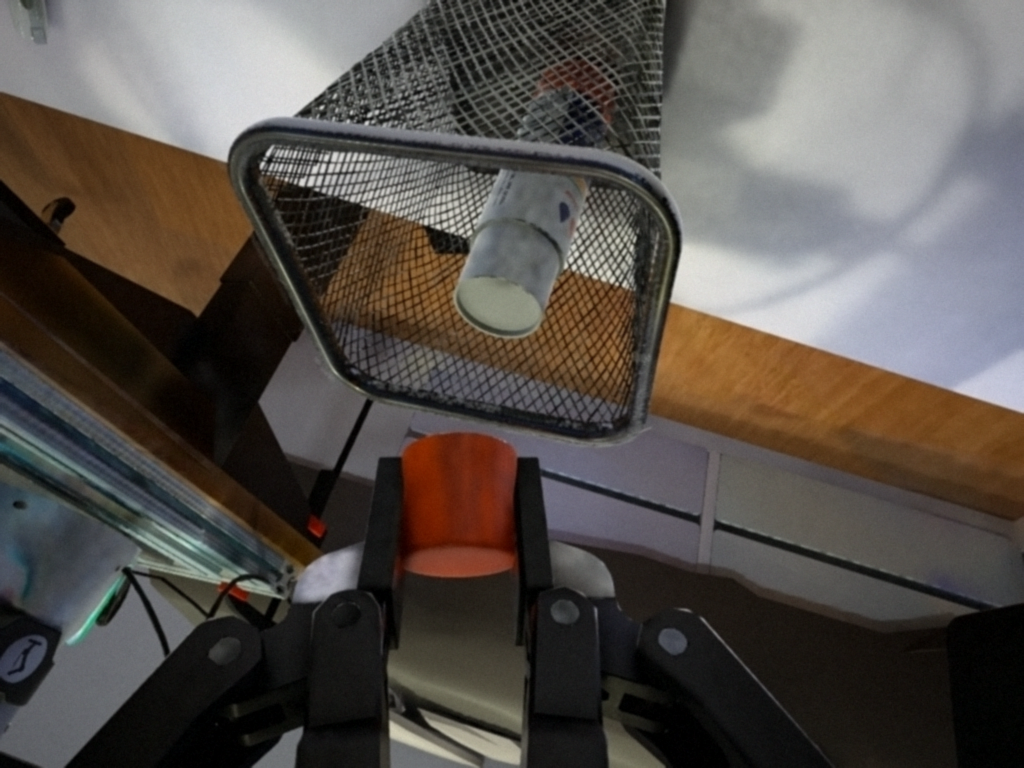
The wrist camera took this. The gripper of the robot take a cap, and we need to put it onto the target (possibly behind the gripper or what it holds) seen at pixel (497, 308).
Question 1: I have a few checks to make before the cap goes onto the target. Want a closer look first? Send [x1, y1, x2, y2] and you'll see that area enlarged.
[250, 200, 700, 650]
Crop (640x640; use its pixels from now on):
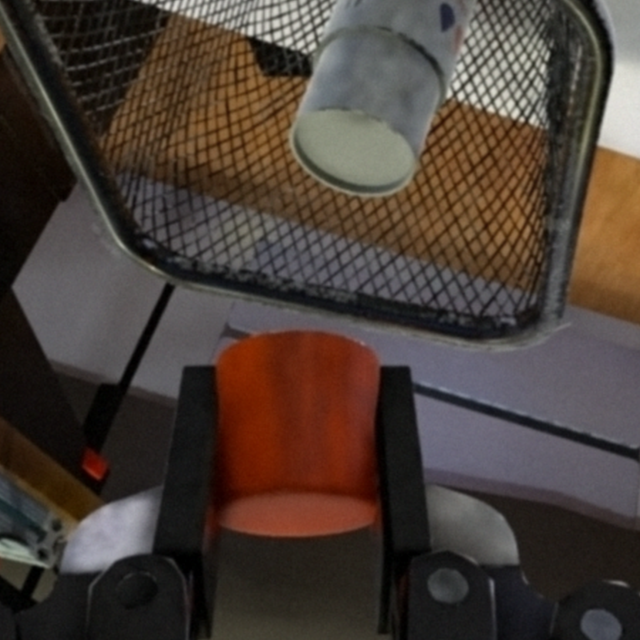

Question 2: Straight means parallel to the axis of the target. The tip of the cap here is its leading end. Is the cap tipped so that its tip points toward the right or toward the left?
Its tip points toward the left.

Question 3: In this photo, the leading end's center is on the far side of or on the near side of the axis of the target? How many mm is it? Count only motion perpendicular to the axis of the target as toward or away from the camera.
Far side, 9.9 mm

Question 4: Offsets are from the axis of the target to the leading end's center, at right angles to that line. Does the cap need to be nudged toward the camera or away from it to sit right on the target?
Toward it

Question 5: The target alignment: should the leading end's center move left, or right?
Left

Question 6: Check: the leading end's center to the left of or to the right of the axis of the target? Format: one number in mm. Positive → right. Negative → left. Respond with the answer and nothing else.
3.9
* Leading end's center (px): [298, 365]
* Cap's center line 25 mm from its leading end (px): [297, 515]
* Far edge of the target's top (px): [338, 190]
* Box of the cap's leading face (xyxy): [215, 329, 379, 396]
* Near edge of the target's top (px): [366, 112]
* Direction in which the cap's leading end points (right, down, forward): [-0.03, -0.86, 0.51]
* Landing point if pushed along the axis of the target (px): [360, 191]
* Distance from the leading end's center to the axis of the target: 10.6 mm
